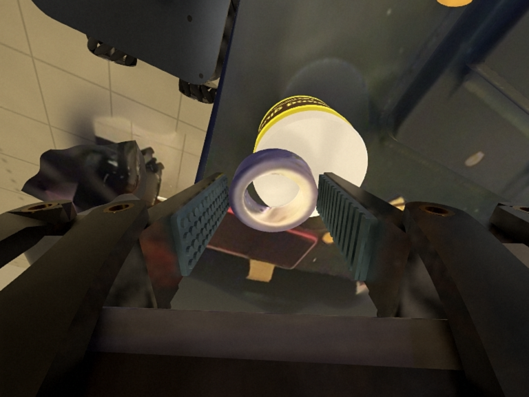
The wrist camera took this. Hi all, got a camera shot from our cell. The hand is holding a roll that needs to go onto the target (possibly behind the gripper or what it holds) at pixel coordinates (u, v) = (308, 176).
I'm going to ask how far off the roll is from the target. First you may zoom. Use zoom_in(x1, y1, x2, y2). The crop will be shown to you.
zoom_in(130, 20, 450, 340)
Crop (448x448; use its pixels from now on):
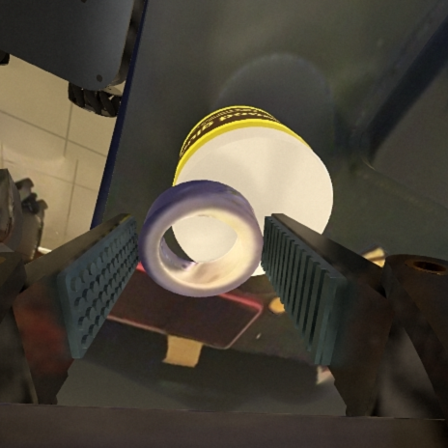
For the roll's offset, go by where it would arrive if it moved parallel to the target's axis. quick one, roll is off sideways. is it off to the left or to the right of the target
to the left
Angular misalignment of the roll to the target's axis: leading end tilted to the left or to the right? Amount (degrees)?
Left, 0.6°
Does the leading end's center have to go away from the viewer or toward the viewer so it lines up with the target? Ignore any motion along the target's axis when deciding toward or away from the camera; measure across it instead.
Toward
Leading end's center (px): [200, 233]
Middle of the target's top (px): [249, 219]
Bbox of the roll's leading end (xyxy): [145, 179, 256, 274]
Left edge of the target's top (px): [172, 230]
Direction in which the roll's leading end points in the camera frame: [0.03, -0.58, 0.82]
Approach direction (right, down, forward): [0.04, -0.59, 0.81]
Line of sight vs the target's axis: 30.7°
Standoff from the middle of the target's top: 2.0 mm
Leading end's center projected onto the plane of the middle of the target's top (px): [200, 231]
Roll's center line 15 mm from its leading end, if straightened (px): [200, 251]
